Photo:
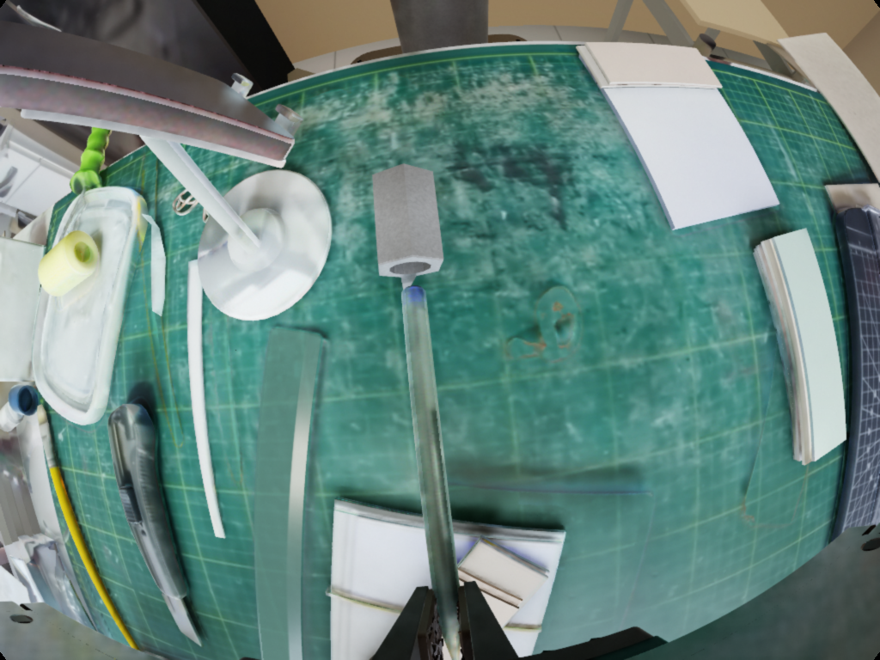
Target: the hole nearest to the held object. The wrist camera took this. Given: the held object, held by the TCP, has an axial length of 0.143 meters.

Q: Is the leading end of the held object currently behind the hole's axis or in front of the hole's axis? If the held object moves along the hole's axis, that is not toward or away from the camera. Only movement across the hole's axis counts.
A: behind
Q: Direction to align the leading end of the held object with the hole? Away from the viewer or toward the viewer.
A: toward
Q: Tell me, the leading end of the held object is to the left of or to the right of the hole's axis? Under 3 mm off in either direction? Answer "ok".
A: ok
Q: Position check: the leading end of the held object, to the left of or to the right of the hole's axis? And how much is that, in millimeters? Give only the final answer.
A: 0 mm
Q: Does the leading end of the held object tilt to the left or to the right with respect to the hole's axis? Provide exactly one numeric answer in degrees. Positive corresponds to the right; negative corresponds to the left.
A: 0
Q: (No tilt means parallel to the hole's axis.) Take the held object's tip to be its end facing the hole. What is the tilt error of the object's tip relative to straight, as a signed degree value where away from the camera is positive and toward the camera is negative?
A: +14°
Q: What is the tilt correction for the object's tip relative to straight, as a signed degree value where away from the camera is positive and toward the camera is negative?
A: -14°
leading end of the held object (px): (413, 289)
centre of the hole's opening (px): (410, 268)
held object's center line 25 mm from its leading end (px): (419, 351)
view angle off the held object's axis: 63°
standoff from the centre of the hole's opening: 6 mm
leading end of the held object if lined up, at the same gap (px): (411, 283)
